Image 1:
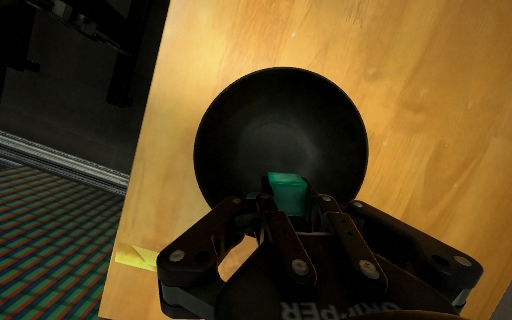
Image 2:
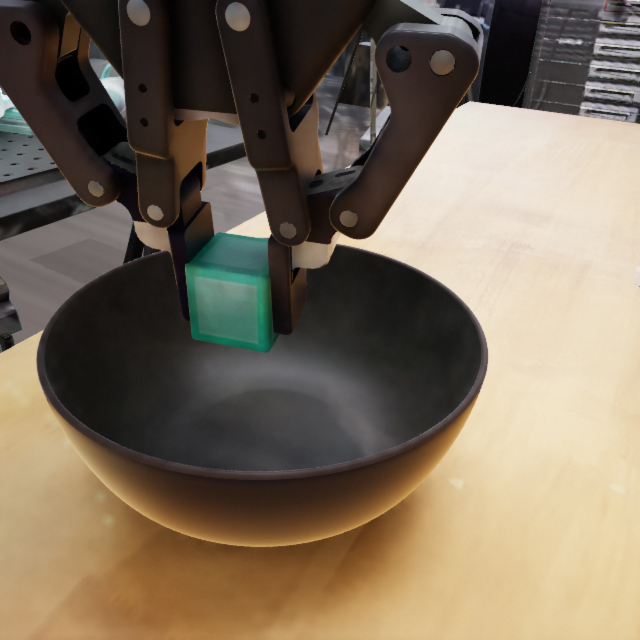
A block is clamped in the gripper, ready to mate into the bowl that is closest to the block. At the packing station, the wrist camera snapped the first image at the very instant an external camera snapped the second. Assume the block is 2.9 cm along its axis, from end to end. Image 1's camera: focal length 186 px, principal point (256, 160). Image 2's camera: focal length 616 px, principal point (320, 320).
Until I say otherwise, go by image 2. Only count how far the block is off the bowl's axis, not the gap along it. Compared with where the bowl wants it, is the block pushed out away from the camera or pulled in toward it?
Pulled in
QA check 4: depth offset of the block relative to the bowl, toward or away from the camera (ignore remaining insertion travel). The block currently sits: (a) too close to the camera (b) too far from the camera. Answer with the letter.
a
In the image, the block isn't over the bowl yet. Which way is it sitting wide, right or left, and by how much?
Left, 9 mm
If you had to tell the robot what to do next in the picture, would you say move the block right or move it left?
I'd say move it right.
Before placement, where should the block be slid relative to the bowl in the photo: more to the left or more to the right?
It should be slid more to the right.
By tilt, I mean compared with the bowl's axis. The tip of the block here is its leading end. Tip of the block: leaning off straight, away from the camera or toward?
Away
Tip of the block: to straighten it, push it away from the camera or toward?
Toward
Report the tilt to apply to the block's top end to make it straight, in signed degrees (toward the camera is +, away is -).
-2°
